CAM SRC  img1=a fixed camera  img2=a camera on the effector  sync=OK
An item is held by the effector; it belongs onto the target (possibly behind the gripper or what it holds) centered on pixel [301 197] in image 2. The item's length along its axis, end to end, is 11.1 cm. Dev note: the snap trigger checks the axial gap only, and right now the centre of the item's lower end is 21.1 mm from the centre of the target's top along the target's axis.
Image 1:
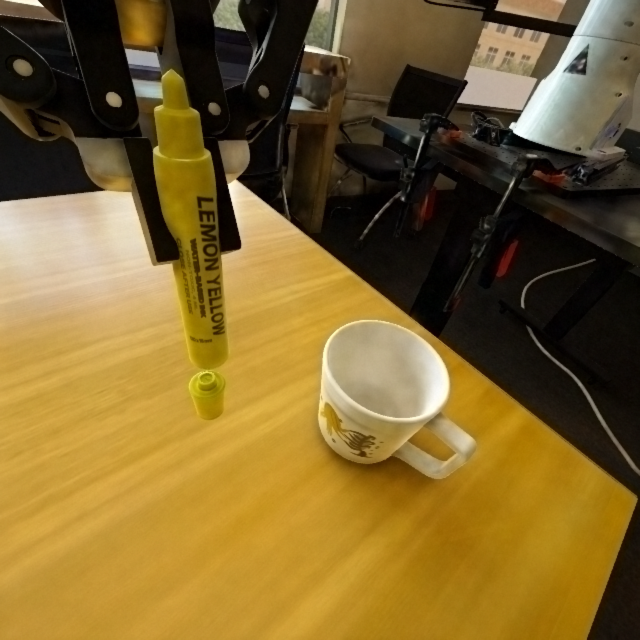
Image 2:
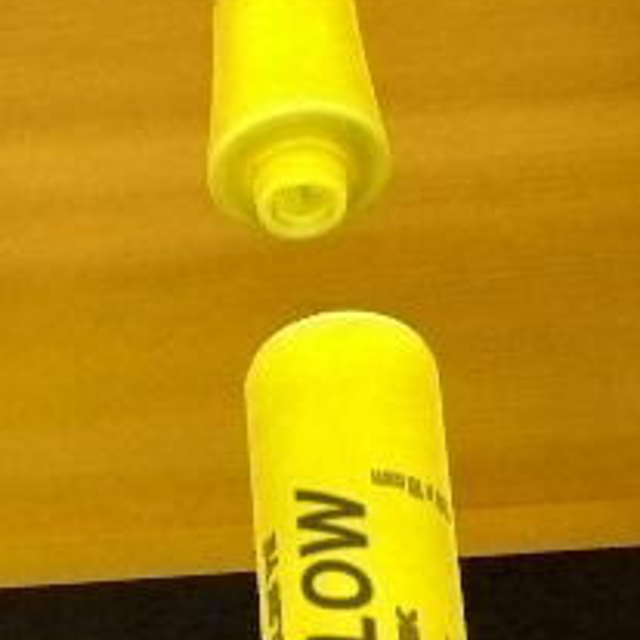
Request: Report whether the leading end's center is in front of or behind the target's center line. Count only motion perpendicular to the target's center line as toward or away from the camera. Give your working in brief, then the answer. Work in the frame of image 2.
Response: Image 2: leading end at (339, 370), target at (301, 197)
Image 1: leading end at (209, 355), target at (206, 380)
Let g be the gap along the axis, d the offset away from image 2's camera, and s the offset to the right in image 2
s ≈ 2.0 mm
In image 2 it looks 16.7 mm out along the axis: 0.7 g + 0.71 d = 16.7
In image 1 it looks 11.3 mm out along the axis: 0.6 g - 0.74 d + 0.3 s = 11.3
Solving: g = 21.1 mm, d = 2.7 mm
Answer: Behind
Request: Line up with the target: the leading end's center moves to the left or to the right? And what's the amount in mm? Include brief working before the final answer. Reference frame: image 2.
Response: Leading end at (339, 370), target at (301, 197)
Gap along the axis ≈ 21.1 mm
Pushed straight on, it lands at (323, 213)
Its miss has a component of 20.5 px to the right
Scale that way ≈ 10.0 px/mm
Offset = 20.5 / 10.0 = 2.0 mm
Answer: Left, 2.0 mm
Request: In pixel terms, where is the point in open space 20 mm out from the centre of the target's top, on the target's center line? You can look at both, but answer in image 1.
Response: (203, 355)
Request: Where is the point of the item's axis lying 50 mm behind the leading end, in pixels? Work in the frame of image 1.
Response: (198, 270)
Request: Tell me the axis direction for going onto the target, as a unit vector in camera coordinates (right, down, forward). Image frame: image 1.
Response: [-0.16, 0.72, 0.67]
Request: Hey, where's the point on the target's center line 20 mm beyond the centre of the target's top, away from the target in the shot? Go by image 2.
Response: (315, 346)
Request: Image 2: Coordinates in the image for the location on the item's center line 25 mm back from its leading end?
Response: (358, 582)
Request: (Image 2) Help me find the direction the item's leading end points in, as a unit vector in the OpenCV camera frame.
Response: [0.02, -0.83, 0.56]
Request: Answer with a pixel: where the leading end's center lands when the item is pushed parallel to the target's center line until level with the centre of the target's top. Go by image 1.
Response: (212, 381)
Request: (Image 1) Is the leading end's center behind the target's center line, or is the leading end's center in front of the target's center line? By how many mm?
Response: In front, 1.6 mm
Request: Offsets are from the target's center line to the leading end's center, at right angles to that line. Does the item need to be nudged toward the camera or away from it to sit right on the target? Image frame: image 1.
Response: Away from it
